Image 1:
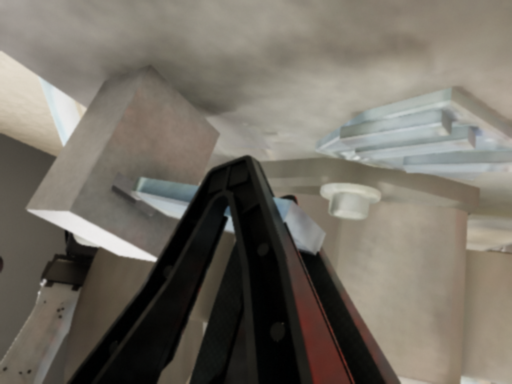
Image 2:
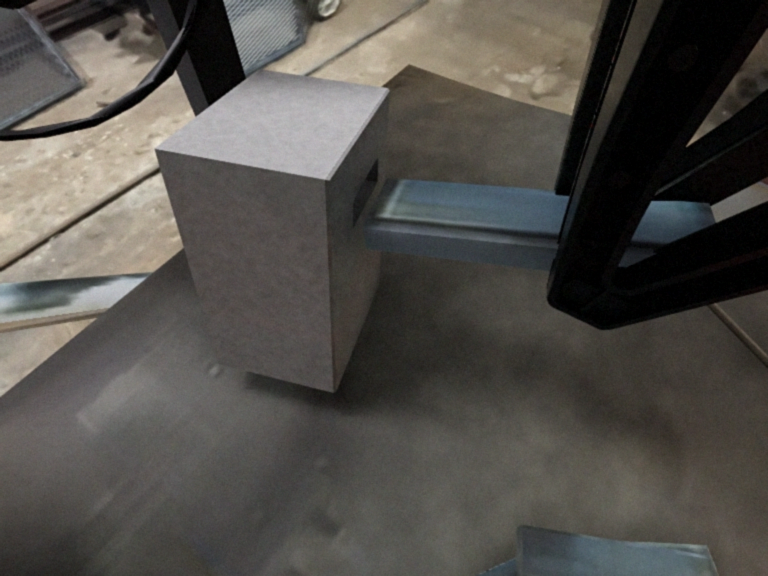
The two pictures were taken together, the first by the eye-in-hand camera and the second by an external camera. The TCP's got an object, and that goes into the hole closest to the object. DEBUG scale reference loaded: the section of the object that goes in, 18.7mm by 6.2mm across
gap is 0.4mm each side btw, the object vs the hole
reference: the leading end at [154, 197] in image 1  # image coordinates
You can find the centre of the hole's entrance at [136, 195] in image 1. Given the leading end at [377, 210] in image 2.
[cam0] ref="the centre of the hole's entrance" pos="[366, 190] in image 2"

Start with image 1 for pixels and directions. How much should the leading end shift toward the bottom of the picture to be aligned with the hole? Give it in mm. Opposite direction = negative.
-1
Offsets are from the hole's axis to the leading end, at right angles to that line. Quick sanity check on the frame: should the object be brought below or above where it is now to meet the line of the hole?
Above
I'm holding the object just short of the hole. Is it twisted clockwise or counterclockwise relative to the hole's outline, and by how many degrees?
Counterclockwise, 1.6 degrees.
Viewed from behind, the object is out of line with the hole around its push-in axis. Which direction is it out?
Counterclockwise
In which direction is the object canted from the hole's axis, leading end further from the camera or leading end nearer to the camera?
further
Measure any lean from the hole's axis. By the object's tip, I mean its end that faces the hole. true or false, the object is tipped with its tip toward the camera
false
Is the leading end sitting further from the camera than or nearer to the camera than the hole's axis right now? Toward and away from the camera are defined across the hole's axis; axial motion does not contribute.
further
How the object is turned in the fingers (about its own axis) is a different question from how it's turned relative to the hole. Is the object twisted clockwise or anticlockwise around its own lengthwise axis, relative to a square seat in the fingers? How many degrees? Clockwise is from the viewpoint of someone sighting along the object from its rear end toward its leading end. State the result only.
1.7° clockwise
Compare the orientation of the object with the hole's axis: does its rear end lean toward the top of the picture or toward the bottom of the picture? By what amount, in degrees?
7.3° down
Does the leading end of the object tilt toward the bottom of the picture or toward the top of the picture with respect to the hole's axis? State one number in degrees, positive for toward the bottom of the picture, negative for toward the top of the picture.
-7.3
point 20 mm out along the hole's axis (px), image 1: [173, 195]
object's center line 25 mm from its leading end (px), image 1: [201, 208]
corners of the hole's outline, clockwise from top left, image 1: [118, 171], [160, 200], [152, 217], [108, 189]
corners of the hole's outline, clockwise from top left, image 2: [378, 155], [377, 182], [353, 228], [353, 200]
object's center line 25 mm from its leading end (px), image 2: [497, 222]
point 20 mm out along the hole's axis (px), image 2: [457, 206]
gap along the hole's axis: 4 mm
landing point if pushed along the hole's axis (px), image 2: [360, 207]
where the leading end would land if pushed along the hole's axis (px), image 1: [147, 197]
